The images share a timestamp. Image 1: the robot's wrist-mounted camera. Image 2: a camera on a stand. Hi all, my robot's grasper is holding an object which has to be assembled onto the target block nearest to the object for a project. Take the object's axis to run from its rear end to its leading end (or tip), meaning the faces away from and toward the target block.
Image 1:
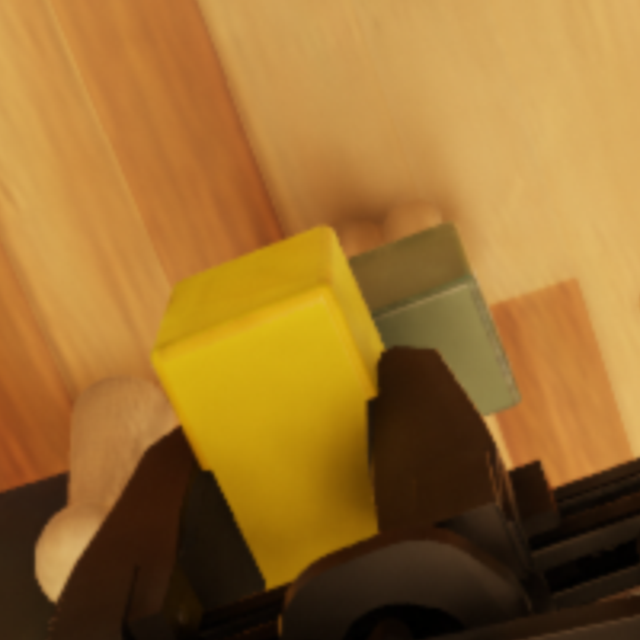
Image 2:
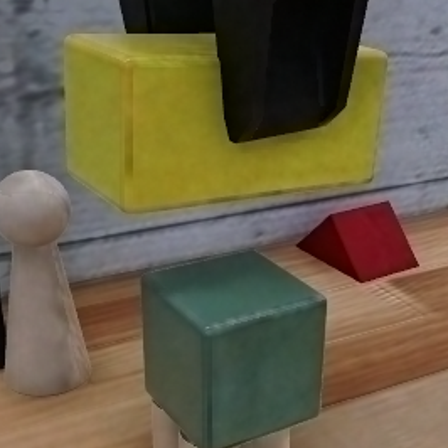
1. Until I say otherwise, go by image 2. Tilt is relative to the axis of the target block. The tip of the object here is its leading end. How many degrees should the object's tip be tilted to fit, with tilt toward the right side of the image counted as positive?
2°
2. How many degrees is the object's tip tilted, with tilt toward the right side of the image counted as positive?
-2°
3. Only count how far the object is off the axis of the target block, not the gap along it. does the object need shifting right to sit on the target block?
yes
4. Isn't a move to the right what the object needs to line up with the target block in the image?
Yes
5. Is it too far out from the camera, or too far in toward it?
Too far out from the camera, 19.9 mm.
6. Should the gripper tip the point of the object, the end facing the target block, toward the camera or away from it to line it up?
Away from it
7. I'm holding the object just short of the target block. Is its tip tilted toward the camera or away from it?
Toward the camera.
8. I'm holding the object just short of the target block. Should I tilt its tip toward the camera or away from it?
Away from the camera.
